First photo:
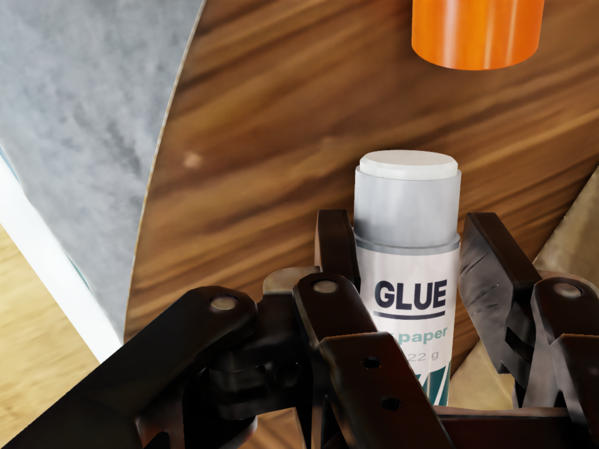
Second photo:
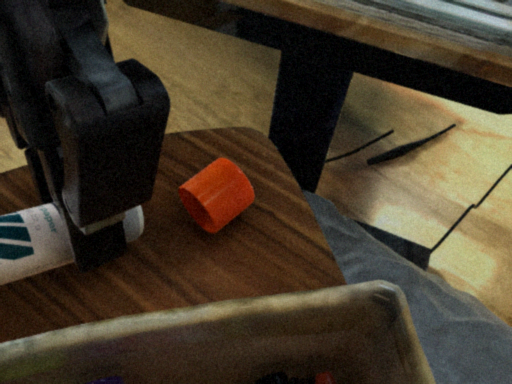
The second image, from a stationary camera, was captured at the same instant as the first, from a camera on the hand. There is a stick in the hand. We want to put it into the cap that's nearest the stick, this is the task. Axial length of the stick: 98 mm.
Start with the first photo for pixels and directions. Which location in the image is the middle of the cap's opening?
(474, 43)

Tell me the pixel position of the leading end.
(408, 156)

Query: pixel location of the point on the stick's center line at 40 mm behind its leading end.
(400, 316)

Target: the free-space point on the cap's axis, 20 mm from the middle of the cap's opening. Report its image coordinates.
(468, 122)

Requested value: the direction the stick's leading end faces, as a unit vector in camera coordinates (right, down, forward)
[0.01, -0.96, -0.27]

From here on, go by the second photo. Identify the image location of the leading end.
(133, 212)

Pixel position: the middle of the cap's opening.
(196, 210)

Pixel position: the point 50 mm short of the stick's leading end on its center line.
(22, 244)

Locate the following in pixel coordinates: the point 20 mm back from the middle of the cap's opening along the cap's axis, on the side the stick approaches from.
(163, 237)

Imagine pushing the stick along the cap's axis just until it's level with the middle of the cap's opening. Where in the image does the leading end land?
(172, 183)

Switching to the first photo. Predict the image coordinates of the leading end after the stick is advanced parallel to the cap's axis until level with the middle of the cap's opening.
(410, 65)

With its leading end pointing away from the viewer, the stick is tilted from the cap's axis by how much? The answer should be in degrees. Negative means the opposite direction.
23

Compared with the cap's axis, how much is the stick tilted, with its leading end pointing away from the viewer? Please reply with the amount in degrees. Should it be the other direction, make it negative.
23

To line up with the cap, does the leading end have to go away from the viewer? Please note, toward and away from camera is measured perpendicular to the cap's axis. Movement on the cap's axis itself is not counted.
yes

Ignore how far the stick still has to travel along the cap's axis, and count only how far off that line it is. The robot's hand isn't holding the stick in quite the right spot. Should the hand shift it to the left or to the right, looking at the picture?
It should shift it to the right.

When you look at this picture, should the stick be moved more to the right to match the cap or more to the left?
right

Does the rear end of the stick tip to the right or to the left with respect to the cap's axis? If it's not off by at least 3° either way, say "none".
none

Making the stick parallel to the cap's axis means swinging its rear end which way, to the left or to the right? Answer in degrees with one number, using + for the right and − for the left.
1
